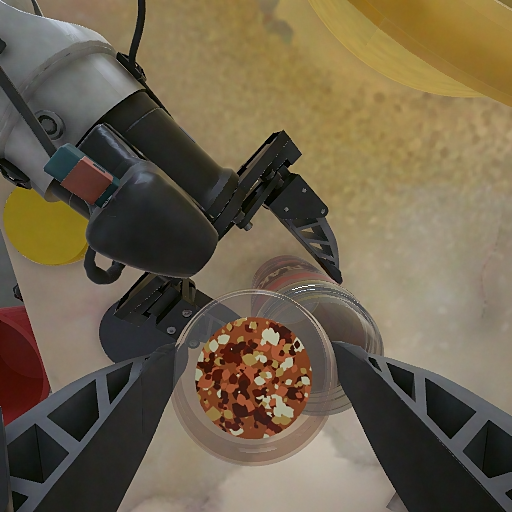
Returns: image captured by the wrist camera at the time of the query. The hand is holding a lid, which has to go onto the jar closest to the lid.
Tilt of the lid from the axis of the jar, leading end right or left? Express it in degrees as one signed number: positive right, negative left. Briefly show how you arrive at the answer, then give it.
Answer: Leading end at (253, 366)
10 mm back along its center line: (253, 374)
If it were straight, that would be at (253, 381)
The difference has a component of 1.7 px right
At about 2.6 px/mm, that's 1.7 / 2.6 = 0.7 mm
Its rear end leans asin(0.7 / 10) = 4° that way, so its leading end points left
=> -4
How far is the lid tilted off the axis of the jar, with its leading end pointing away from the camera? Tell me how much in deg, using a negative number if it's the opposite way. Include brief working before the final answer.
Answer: Leading end at (253, 366)
10 mm back along its center line: (253, 374)
If it were straight, that would be at (253, 381)
The difference has a component of 5.6 px towards the camera
At about 2.43 px/mm, that's 5.6 / 2.43 = 2.3 mm
Its rear end leans asin(2.3 / 10) = 13° that way, so its leading end points away from the camera
=> 13
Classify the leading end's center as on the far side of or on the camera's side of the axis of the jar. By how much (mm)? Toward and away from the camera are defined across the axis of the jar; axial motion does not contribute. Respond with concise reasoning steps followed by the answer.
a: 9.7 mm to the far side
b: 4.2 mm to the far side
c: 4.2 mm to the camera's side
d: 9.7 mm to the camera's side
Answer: Leading end at (253, 366), jar at (322, 359)
Gap along the axis ≈ 8.1 mm
Pushed straight on, it lands at (253, 357)
Its miss has a component of 20.0 px towards the camera
Scale that way ≈ 2.07 px/mm
Offset = 20.0 / 2.07 = 9.7 mm
=> d
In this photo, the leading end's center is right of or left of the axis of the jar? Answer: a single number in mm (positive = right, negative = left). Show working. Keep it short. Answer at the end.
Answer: Leading end at (253, 366), jar at (322, 359)
Gap along the axis ≈ 8.1 mm
Pushed straight on, it lands at (253, 357)
Its miss has a component of 65.7 px left
Scale that way ≈ 2.21 px/mm
Offset = 65.7 / 2.21 = 29.7 mm
=> -29.7
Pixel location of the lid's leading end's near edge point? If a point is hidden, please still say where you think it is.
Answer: (232, 290)
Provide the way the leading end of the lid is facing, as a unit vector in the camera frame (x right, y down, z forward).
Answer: [-0.02, 0.11, 0.99]
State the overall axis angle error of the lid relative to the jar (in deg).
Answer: 14
